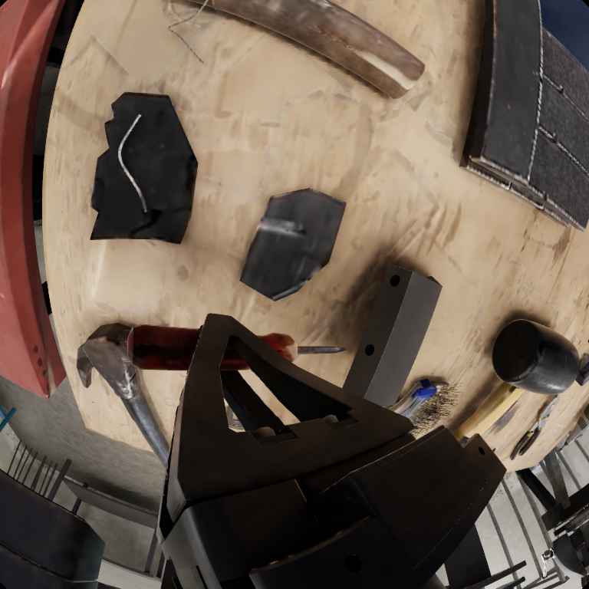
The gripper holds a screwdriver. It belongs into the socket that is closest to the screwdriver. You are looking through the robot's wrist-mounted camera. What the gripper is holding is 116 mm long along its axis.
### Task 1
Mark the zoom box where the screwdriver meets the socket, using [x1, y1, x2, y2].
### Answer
[300, 300, 400, 400]
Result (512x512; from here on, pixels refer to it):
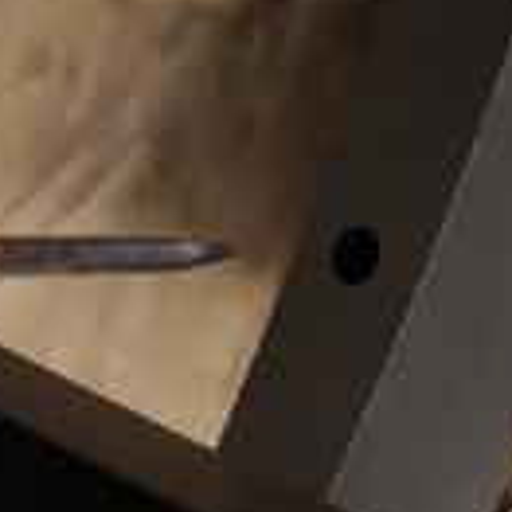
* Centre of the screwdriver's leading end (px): x=230, y=251
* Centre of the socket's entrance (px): x=355, y=255
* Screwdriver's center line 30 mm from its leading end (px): x=32, y=256
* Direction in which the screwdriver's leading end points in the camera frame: [0.79, 0.11, 0.60]
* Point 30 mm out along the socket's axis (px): x=174, y=238
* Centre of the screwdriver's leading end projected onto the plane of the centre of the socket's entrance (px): x=308, y=258
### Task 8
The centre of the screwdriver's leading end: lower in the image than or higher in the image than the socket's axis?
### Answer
Lower
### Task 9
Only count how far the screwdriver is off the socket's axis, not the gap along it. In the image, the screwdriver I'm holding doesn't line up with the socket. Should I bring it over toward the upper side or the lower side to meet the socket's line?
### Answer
upper
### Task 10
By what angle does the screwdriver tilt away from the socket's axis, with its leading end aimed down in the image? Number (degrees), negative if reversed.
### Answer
-5
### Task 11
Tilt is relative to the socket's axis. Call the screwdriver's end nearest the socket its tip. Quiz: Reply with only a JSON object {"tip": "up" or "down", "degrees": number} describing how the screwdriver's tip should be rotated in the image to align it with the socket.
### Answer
{"tip": "down", "degrees": 5}
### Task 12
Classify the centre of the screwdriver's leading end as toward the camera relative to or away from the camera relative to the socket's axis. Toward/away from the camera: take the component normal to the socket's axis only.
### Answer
Away
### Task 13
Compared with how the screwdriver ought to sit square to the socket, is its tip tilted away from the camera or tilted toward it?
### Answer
Away from the camera
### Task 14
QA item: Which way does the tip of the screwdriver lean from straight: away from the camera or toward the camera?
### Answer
The tip leans 2° away from the camera.
